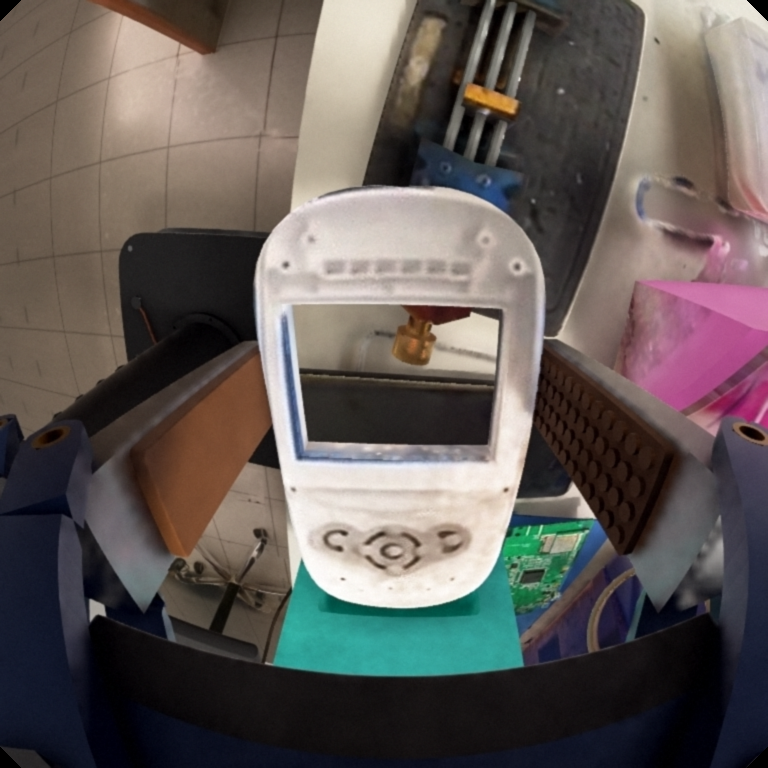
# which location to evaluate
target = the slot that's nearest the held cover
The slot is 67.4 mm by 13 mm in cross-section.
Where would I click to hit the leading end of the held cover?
[399, 599]

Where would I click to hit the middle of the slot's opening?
[399, 604]

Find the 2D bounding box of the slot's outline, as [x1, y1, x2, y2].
[316, 586, 481, 615]

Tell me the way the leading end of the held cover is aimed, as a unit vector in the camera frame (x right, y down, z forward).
[0.01, 0.94, 0.34]

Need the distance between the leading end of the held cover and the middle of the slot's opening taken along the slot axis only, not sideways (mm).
17

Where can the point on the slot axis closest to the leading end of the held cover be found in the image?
[399, 583]

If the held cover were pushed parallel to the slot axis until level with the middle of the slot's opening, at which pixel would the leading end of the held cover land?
[399, 618]

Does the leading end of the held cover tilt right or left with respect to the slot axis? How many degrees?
0.7° left

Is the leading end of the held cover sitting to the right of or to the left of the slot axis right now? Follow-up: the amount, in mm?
0 mm

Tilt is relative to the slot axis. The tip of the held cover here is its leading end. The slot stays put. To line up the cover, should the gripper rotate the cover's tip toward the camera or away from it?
Rotate the tip 6.7° away from the camera.

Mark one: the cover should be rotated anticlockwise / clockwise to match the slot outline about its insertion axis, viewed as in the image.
clockwise

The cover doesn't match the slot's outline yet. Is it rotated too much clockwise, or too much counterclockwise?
It's rotated too much counterclockwise.

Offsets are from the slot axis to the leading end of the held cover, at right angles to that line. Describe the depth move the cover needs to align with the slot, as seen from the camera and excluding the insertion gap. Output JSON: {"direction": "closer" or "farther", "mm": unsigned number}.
{"direction": "farther", "mm": 7}

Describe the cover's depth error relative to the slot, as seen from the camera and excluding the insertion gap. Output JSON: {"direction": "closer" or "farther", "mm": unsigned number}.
{"direction": "closer", "mm": 7}

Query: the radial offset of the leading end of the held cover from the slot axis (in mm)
7
